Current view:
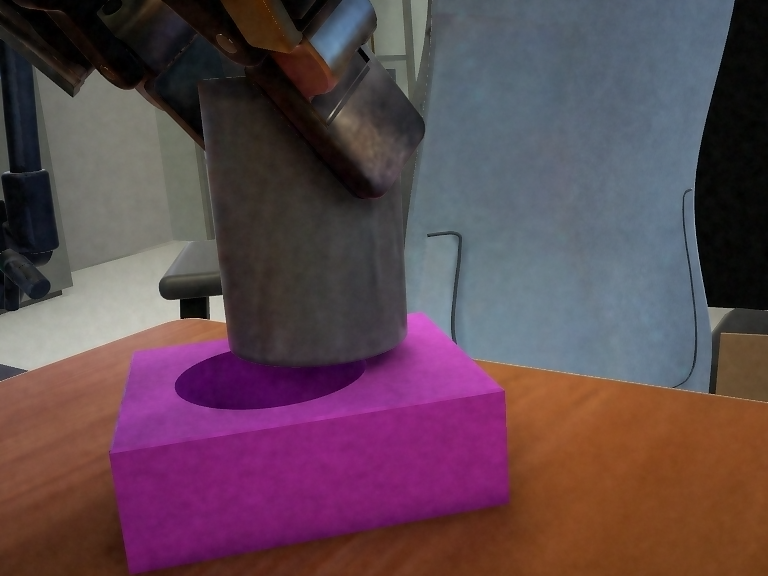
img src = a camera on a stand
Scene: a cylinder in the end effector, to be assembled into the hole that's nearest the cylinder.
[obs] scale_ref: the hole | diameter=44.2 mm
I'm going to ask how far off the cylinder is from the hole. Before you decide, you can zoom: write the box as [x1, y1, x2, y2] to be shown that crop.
[110, 0, 540, 430]
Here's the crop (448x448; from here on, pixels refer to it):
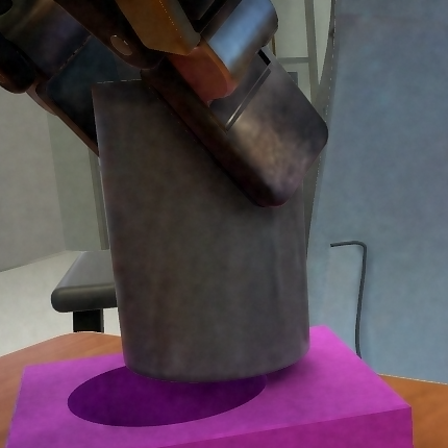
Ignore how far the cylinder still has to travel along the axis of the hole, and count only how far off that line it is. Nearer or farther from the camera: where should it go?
nearer
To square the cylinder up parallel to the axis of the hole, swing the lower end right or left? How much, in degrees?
1° right
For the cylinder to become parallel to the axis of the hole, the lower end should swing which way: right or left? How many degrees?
1° right
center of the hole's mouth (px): [168, 387]
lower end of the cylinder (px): [217, 352]
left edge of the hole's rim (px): [67, 399]
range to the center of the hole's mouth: 19.3 cm
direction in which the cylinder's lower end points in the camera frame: [0.06, 0.97, 0.24]
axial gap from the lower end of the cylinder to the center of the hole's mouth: 4.7 mm
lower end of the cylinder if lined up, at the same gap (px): [166, 367]
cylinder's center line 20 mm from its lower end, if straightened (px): [209, 267]
